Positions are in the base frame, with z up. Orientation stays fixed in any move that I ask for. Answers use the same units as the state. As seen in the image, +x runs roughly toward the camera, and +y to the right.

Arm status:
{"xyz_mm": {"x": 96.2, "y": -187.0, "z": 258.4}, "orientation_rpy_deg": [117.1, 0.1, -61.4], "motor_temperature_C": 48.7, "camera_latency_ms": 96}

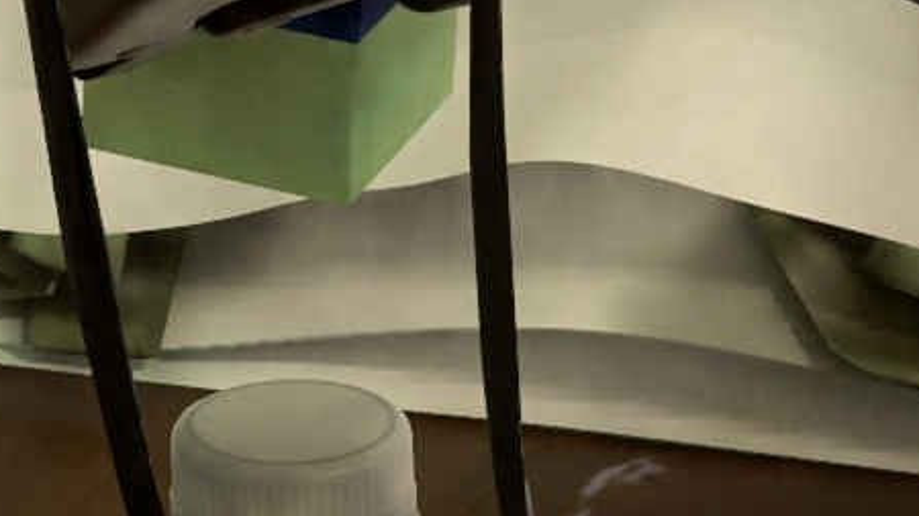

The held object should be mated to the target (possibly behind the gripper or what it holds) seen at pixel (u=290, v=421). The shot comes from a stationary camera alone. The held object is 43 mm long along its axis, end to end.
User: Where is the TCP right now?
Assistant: {"x": 96.2, "y": -187.0, "z": 258.4}
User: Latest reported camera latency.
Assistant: 96 ms
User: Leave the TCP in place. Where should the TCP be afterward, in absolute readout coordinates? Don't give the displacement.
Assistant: {"x": 96.2, "y": -187.0, "z": 258.4}
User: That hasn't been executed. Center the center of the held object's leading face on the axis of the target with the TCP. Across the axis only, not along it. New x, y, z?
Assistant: {"x": 94.7, "y": -185.5, "z": 258.4}
